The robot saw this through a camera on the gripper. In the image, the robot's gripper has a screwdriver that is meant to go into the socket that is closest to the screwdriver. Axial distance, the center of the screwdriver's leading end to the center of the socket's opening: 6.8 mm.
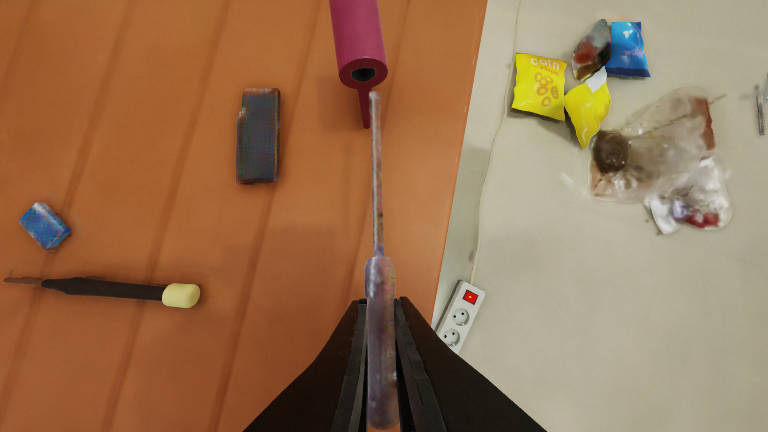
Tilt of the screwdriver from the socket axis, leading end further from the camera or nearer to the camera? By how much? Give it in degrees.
9 degrees further

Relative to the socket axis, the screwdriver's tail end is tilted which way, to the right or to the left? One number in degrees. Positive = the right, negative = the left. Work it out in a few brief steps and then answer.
Leading end at (374, 92)
50 mm back along its center line: (377, 199)
If it were straight, that would be at (390, 202)
The difference has a component of 12.2 px to the left
At about 2.41 px/mm, that's 12.2 / 2.41 = 5.1 mm
Its tail end leans asin(5.1 / 50) = 6° that way, so its leading end points to the right
Final answer: -6

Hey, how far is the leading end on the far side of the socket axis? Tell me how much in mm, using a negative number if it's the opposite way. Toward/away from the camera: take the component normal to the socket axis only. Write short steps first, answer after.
Leading end at (374, 92), socket at (363, 75)
Gap along the axis ≈ 6.8 mm
Pushed straight in, it lands at (372, 78)
Its miss has a component of 4.3 px further from the camera
Scale that way ≈ 1.41 px/mm
Offset = 4.3 / 1.41 = 3.0 mm
Final answer: 3.0

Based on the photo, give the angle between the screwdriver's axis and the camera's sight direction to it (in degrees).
50
